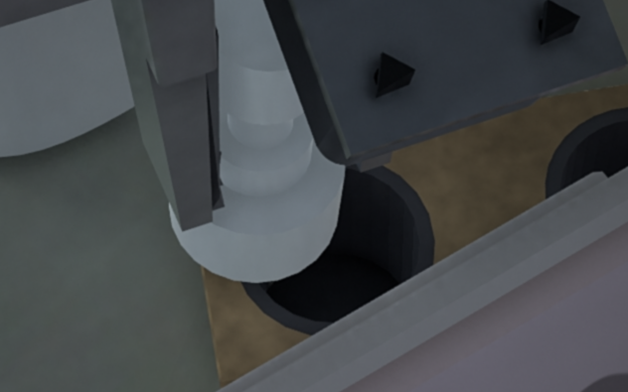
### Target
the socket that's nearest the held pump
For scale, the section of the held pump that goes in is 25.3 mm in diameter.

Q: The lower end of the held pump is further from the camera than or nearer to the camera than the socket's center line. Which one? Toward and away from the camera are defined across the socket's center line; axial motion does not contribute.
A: nearer
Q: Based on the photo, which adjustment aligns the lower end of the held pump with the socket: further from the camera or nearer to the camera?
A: further
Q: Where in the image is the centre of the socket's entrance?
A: x=333, y=243
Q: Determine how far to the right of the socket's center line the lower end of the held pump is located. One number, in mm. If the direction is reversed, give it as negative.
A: -11.6
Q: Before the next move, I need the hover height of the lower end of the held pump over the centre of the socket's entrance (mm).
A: 18.3 mm
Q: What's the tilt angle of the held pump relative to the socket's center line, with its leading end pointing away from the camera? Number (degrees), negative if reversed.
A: -2.1
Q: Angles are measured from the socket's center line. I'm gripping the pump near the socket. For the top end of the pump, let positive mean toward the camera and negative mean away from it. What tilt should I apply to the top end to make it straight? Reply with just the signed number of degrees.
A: 2.1
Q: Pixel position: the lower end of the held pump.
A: x=253, y=208
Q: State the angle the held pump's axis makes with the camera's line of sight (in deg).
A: 30.1°
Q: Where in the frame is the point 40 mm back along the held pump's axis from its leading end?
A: x=263, y=54
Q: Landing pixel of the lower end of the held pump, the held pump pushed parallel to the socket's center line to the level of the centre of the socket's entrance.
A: x=259, y=262
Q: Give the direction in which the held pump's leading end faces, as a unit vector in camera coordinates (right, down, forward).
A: [-0.01, 0.53, 0.84]
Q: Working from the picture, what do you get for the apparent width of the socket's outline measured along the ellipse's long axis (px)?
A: 171 px
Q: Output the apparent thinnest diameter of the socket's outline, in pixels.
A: 155 px
